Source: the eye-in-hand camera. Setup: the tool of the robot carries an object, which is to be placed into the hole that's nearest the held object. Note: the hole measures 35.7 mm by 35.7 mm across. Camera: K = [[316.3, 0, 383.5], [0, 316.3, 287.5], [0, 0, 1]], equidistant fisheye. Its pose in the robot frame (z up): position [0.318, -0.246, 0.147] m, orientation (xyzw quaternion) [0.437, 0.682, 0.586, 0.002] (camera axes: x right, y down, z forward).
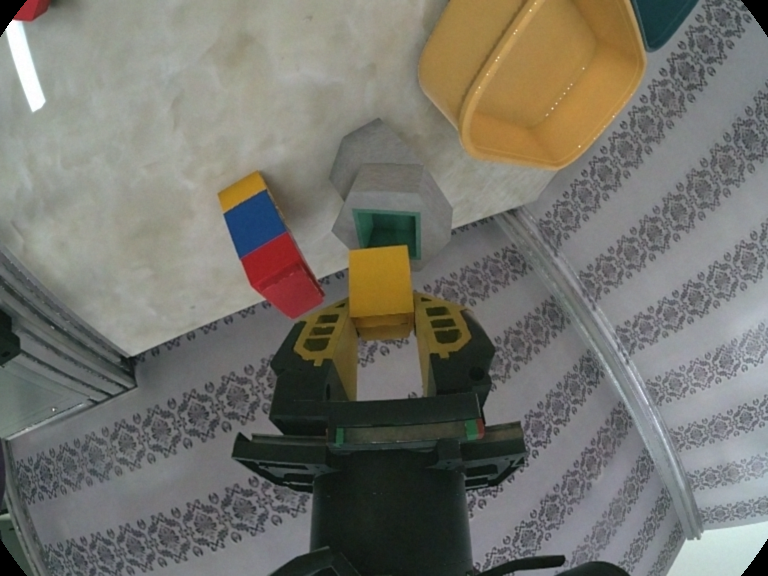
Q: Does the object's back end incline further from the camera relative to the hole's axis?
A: yes

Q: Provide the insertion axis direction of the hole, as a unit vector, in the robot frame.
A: [-0.30, 0.64, -0.71]

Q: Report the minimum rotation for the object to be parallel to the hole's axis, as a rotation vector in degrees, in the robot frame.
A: [18, 4, -4]

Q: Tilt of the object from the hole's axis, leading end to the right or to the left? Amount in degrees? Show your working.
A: Leading end at (380, 261)
30 mm back along its center line: (383, 310)
If it were straight, that would be at (368, 304)
The difference has a component of 16.3 px to the right
At about 1.87 px/mm, that's 16.3 / 1.87 = 8.7 mm
Its back end leans asin(8.7 / 30) = 17° that way, so its leading end points to the left
Final answer: left, 17°

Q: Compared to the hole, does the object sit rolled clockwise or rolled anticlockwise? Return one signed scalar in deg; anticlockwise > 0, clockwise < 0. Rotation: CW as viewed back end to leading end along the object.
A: -2

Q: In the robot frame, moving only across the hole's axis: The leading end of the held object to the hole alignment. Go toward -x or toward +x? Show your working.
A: Move to the right ≈ 0.3 mm, along [-0.42, 0.58, 0.70]
Move further from the camera ≈ 1.8 mm, along [0.86, 0.50, 0.09]
x: 0.3 × -0.42 + 1.8 × 0.86 = 1.4 mm
Final answer: +x

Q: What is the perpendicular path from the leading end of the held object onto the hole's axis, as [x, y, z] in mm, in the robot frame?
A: [1.5, 1.1, 0.3]

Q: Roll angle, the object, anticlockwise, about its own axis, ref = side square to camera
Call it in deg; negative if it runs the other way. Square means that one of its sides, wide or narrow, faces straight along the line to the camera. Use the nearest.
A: 3
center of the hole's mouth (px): (388, 235)
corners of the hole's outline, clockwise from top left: (357, 212), (415, 215), (416, 256), (365, 252)
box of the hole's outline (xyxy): [357, 212, 416, 256]
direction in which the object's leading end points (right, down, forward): [-0.06, -0.91, 0.42]
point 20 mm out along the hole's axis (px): (381, 258)
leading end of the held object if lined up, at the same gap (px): (380, 263)
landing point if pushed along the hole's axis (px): (388, 233)
